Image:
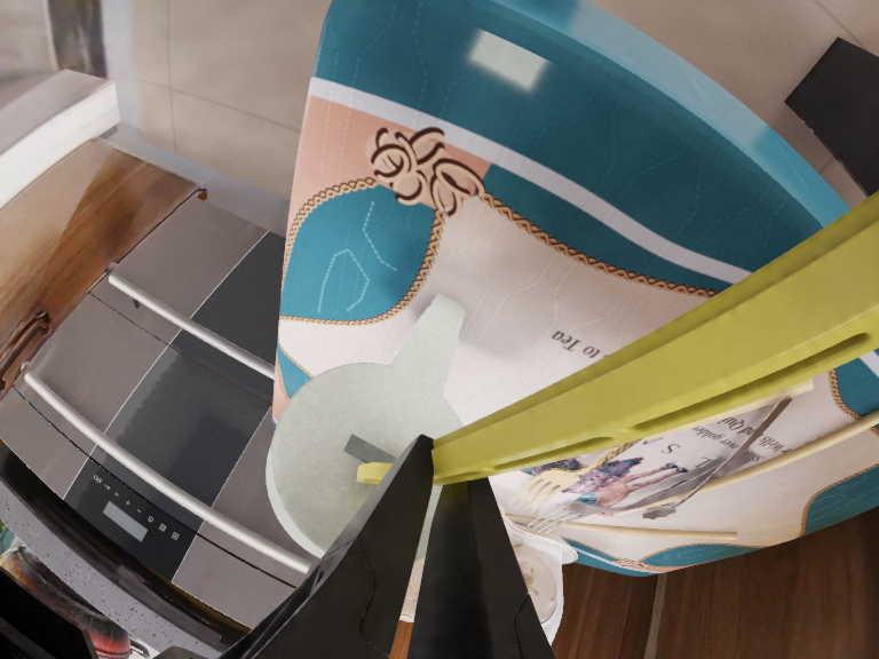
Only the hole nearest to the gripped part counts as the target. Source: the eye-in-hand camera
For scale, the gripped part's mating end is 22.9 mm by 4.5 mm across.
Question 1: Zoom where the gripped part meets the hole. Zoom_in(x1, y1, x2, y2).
zoom_in(320, 340, 550, 570)
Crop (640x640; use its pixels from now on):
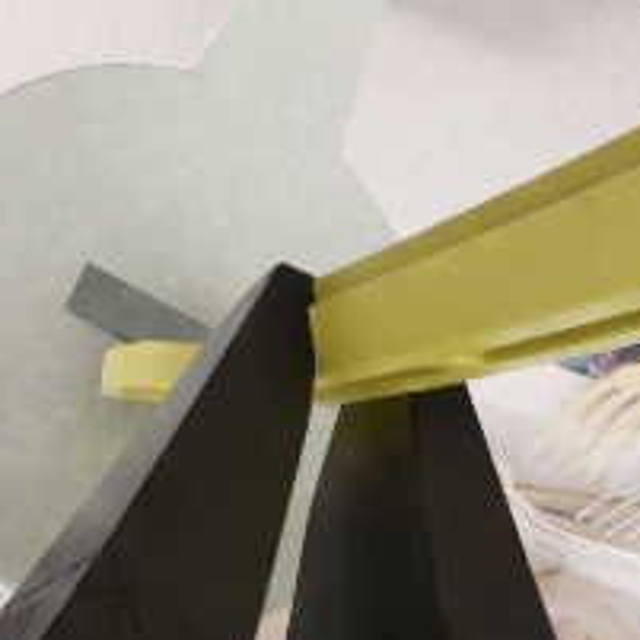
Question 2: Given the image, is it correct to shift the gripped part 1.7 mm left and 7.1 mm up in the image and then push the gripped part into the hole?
No. Swing the gripped part's rear end 2.3 deg right and 6.4 deg up in the image, pivoting on its leading end. Twist it 18.4 deg clockwise, as seen from its rear end. Then make that move, and slide it straight in.
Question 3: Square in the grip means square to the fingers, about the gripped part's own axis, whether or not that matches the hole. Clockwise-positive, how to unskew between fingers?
+14.3°
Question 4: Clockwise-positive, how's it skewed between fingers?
-14.3°
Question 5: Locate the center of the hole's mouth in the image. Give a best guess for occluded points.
(167, 334)
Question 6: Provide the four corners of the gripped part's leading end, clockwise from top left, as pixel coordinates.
(102, 357), (268, 383), (264, 419), (97, 394)
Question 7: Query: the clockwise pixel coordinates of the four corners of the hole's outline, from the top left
(87, 260), (267, 357), (247, 405), (63, 309)
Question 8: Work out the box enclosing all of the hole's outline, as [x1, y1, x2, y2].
[63, 260, 267, 405]
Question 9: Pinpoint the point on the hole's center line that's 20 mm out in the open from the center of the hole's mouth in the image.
(224, 293)
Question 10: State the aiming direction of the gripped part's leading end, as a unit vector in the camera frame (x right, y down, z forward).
[-0.38, 0.39, 0.84]
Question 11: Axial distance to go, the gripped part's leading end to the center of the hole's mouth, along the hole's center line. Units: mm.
2.2 mm
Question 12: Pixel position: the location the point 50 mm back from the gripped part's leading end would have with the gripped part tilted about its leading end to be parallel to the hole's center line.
(376, 278)
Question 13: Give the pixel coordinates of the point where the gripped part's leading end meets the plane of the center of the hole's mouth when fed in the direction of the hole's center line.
(178, 392)
